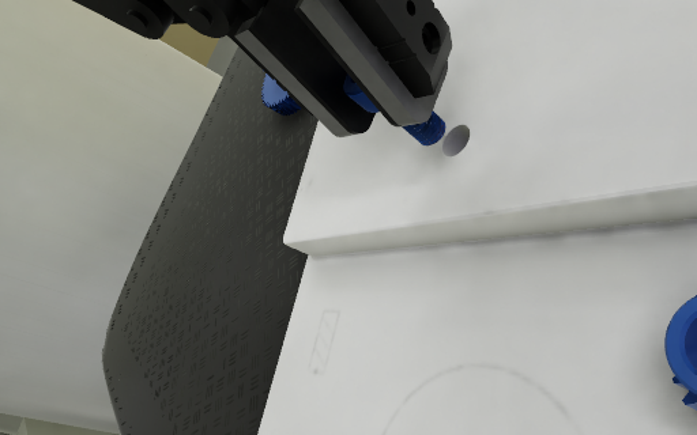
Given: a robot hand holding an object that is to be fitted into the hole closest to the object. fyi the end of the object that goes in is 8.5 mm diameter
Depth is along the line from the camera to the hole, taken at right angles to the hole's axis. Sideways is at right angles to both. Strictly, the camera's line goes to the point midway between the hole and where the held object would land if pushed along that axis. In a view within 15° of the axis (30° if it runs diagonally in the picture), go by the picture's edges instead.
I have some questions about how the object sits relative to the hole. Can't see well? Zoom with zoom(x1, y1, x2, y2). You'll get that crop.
zoom(370, 80, 510, 220)
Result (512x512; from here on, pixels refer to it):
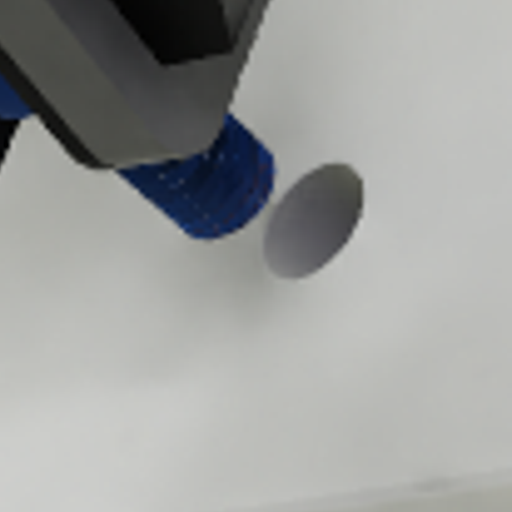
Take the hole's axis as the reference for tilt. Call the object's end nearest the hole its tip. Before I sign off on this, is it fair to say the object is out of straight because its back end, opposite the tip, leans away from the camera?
No
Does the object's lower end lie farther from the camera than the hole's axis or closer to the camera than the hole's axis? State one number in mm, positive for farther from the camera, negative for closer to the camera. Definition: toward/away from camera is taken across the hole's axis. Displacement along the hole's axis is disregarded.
4.0
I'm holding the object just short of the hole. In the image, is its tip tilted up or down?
Down
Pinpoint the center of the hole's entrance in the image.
[310, 220]
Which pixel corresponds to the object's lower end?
[229, 193]
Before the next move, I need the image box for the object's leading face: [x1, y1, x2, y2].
[182, 141, 278, 244]
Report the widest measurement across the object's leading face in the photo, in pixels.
119 px
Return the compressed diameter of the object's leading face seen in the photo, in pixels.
76 px
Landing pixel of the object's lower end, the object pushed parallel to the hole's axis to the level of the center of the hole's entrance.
[269, 220]
